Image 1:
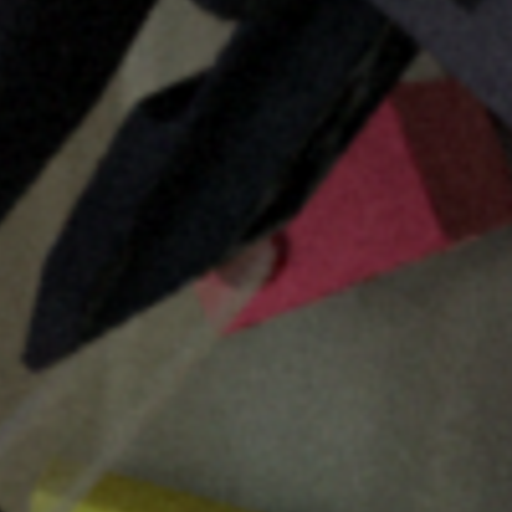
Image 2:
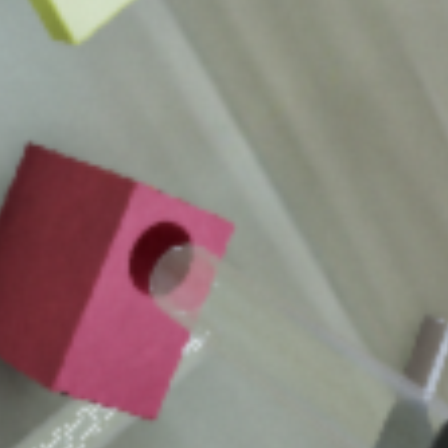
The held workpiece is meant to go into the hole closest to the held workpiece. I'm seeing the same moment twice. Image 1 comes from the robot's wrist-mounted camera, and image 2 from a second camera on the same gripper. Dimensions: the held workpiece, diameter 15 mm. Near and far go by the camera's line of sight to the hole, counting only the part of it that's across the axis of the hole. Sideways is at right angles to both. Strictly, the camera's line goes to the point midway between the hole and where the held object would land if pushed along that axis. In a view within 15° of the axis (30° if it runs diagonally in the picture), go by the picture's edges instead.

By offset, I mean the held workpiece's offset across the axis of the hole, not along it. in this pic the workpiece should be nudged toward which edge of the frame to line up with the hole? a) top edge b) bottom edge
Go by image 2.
a
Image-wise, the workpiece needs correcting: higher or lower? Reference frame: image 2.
Higher
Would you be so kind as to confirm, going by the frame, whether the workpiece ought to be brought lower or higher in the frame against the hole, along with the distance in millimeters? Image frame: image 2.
Higher, 2.0 mm
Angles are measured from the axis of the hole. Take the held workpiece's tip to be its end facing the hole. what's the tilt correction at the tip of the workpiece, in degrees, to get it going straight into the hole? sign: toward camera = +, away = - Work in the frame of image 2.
+14°
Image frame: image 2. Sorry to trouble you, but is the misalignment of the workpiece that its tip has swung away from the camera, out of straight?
Yes
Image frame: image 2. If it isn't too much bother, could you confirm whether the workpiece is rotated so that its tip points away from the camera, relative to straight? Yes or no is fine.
Yes
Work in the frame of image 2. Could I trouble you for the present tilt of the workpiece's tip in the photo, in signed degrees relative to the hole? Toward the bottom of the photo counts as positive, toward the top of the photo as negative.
-5°
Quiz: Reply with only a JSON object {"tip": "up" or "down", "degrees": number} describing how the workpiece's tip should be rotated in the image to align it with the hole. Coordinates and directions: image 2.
{"tip": "down", "degrees": 5}
